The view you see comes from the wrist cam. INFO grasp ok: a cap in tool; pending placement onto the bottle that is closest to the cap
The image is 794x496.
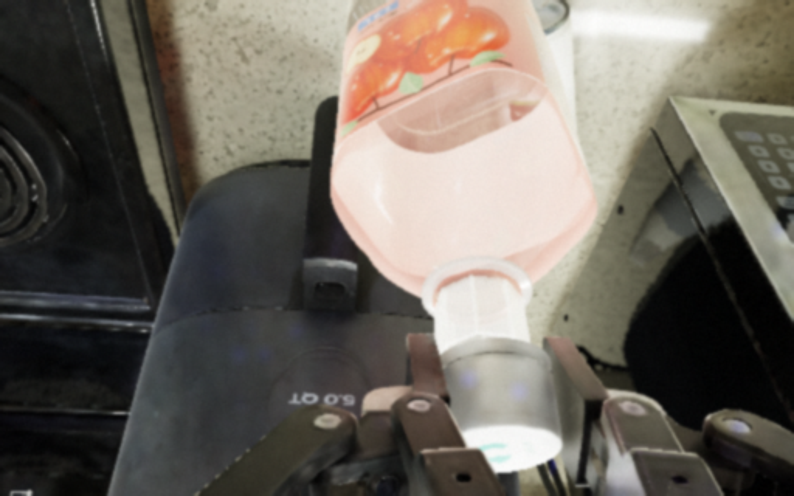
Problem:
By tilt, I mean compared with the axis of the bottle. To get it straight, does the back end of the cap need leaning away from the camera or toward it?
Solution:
Toward the camera
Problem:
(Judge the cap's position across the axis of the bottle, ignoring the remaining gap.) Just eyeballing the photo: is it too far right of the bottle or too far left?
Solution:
It's too far right.
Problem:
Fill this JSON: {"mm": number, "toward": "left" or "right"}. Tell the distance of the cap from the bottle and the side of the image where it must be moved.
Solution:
{"mm": 1.6, "toward": "left"}
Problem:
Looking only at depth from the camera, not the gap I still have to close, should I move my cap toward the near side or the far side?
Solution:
Toward the far side.
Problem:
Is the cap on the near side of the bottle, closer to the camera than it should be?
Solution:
Yes
